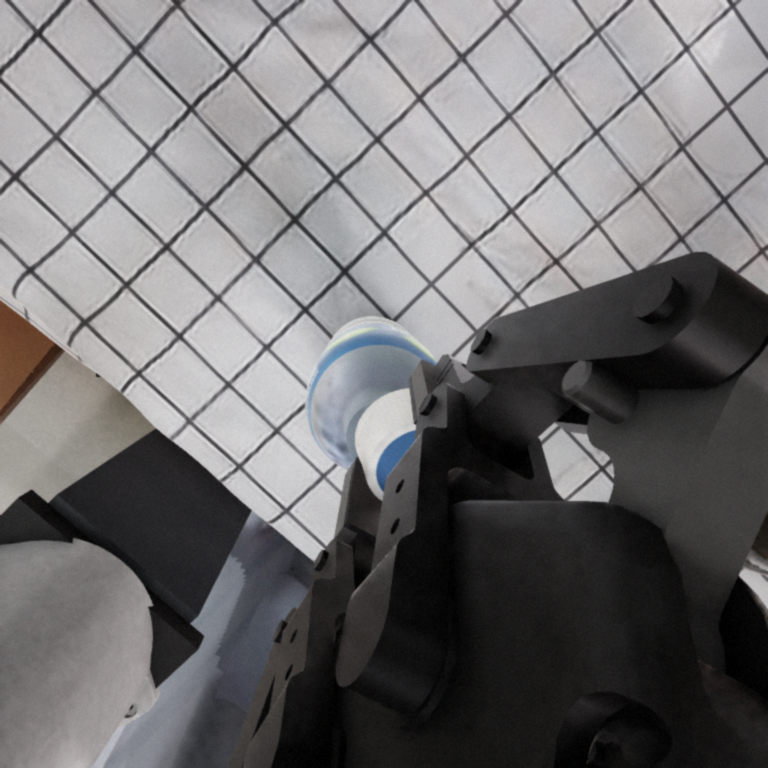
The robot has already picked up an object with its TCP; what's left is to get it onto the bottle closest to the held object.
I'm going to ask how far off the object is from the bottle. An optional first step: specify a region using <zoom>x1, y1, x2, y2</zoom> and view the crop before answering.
<zoom>270, 310, 500, 540</zoom>
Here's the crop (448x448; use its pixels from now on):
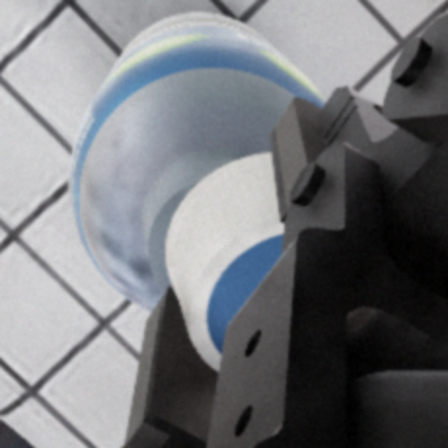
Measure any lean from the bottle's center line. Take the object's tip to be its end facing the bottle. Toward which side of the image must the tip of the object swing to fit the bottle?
Right
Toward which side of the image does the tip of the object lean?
Left
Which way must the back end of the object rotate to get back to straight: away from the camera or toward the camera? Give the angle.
Toward the camera, 18°
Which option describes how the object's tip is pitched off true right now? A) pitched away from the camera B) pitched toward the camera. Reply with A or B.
B
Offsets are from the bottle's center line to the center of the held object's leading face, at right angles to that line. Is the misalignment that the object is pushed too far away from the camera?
No
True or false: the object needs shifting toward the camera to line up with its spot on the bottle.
False
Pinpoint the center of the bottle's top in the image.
[219, 248]
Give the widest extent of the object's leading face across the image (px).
203
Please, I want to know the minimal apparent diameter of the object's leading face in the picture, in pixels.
166
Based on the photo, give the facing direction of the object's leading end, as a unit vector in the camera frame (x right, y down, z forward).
[-0.20, -0.45, 0.87]
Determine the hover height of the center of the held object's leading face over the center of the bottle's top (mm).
20.9
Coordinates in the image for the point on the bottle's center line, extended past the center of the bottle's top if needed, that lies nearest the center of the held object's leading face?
[224, 286]
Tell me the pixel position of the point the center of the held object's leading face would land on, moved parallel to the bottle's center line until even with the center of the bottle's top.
[255, 209]
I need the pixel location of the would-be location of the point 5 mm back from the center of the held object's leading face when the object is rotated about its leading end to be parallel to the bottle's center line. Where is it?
[268, 250]
